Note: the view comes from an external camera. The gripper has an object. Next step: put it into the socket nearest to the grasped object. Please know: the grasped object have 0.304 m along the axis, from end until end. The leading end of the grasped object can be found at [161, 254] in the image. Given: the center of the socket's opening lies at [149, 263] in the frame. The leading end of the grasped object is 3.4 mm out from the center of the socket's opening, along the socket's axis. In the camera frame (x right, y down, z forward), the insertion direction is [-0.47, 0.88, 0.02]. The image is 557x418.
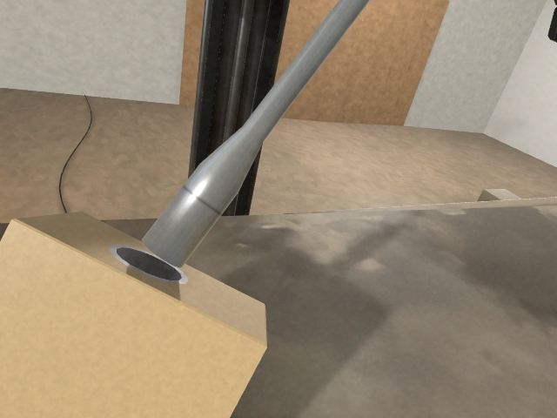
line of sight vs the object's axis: 79°
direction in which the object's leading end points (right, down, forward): [-0.57, 0.82, -0.07]

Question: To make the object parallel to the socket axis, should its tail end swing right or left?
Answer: left

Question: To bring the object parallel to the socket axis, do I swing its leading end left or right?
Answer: right

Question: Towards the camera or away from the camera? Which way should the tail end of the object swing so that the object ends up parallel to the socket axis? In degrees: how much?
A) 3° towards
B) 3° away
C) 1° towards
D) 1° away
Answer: A
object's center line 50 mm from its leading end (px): [253, 126]

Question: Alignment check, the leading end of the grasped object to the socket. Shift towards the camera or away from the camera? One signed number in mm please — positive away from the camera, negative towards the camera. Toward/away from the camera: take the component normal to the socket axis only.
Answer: -3.0

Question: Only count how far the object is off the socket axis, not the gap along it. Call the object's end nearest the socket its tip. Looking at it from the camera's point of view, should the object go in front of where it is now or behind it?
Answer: front
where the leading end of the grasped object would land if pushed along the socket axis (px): [156, 263]
